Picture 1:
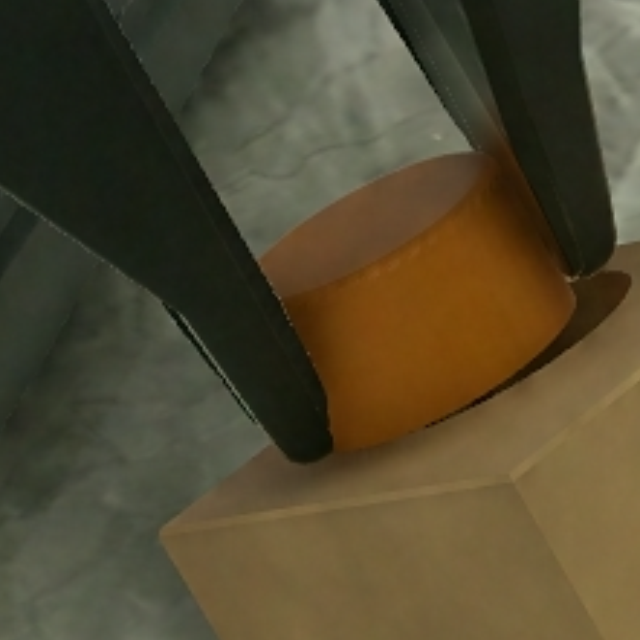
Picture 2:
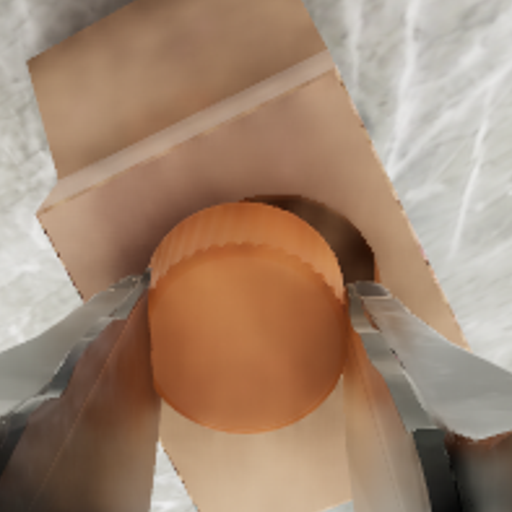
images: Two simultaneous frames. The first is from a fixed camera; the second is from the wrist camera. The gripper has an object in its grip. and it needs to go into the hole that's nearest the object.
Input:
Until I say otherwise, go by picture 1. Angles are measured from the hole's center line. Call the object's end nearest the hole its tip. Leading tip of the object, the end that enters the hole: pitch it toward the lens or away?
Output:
Toward the lens

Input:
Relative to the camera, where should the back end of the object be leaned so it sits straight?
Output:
Away from the camera

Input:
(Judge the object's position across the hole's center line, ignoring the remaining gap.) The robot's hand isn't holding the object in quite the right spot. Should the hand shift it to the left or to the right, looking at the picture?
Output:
It should shift it to the right.

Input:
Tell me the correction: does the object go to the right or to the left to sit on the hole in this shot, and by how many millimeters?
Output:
To the right, 4.8 millimeters
